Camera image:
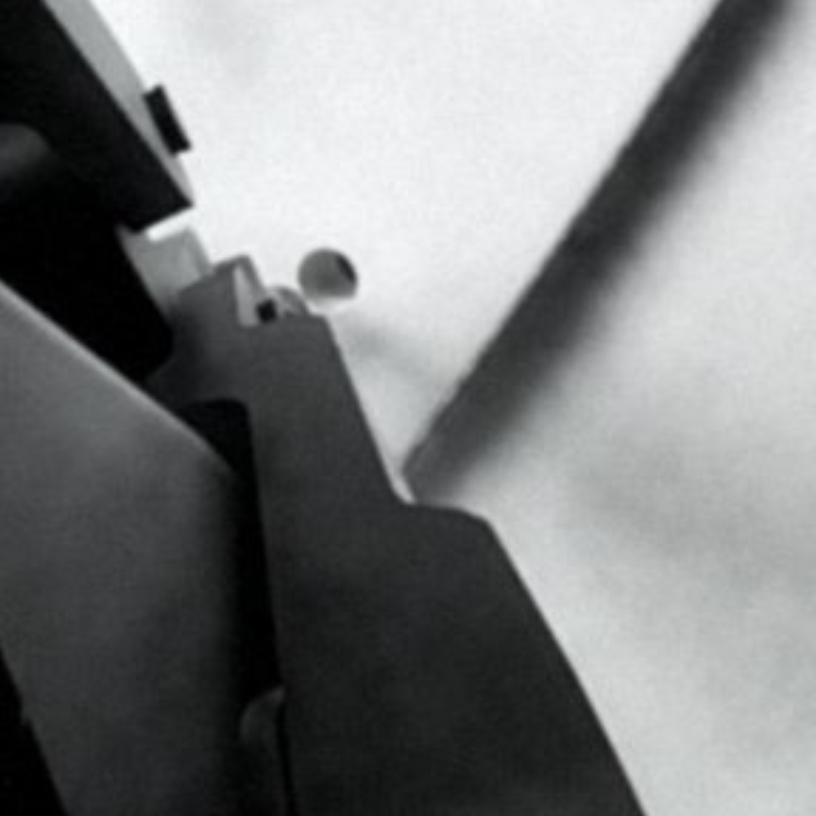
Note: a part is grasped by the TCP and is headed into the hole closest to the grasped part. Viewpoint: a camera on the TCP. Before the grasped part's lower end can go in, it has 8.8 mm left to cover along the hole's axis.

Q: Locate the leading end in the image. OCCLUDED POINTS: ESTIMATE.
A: [281, 312]
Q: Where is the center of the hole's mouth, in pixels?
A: [327, 280]
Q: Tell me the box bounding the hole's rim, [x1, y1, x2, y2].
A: [297, 248, 357, 312]
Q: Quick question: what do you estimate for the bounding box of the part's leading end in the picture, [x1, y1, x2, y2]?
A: [252, 283, 311, 340]
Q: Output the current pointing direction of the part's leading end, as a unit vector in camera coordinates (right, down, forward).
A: [0.30, -0.27, 0.92]
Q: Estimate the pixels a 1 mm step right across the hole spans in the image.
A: 6.8
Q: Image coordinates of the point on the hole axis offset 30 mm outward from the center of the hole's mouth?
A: [222, 348]
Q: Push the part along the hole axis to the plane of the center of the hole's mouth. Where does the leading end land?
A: [309, 294]
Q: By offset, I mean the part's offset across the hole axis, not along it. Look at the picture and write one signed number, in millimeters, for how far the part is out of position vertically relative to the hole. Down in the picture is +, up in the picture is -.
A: +2.4 mm
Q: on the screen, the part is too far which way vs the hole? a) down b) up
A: a
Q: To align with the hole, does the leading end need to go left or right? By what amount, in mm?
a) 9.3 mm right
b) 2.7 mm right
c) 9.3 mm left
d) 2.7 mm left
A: b
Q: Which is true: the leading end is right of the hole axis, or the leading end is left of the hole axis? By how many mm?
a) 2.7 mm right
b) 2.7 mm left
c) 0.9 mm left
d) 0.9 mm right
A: b
